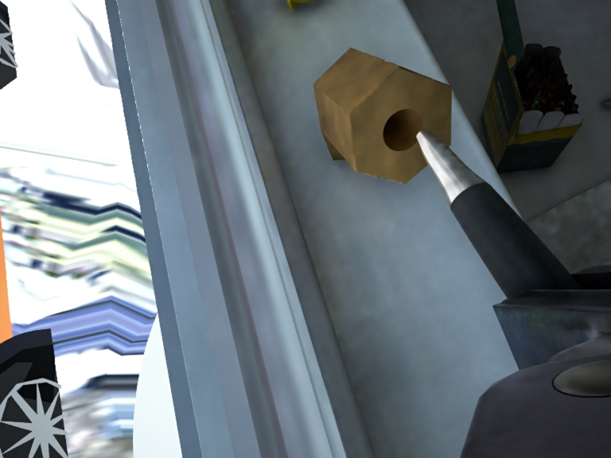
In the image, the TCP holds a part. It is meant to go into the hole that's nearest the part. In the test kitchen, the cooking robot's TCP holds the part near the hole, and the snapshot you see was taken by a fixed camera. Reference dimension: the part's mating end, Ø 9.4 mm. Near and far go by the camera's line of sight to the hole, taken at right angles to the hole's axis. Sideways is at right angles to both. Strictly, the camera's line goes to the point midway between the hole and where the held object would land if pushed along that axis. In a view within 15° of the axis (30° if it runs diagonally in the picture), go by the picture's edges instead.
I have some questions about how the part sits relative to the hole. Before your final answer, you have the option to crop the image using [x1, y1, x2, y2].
[350, 60, 510, 220]
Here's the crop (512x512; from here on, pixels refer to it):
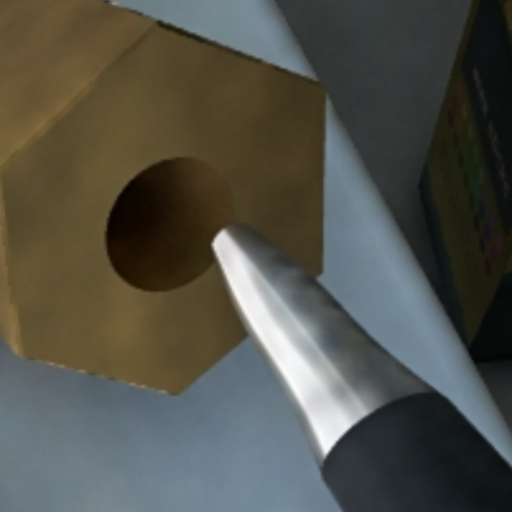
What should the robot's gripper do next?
Swing the part's back end 14° toward the top of the picture and 17° toward the viewer, pivoting on its leading end. Shift the part 1.9 mm toward the bottom of the picture. Then guide it straight in.
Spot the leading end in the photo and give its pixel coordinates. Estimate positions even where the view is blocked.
(229, 238)
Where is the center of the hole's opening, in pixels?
(170, 226)
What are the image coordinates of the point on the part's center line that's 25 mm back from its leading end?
(396, 456)
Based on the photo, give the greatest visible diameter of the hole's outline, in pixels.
145 px
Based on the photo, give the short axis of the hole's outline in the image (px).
116 px
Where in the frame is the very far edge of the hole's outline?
(217, 258)
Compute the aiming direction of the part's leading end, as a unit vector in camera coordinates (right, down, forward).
[-0.31, -0.76, 0.57]
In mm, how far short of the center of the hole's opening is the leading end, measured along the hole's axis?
10.3 mm
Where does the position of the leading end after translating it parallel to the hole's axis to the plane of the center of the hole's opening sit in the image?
(175, 203)
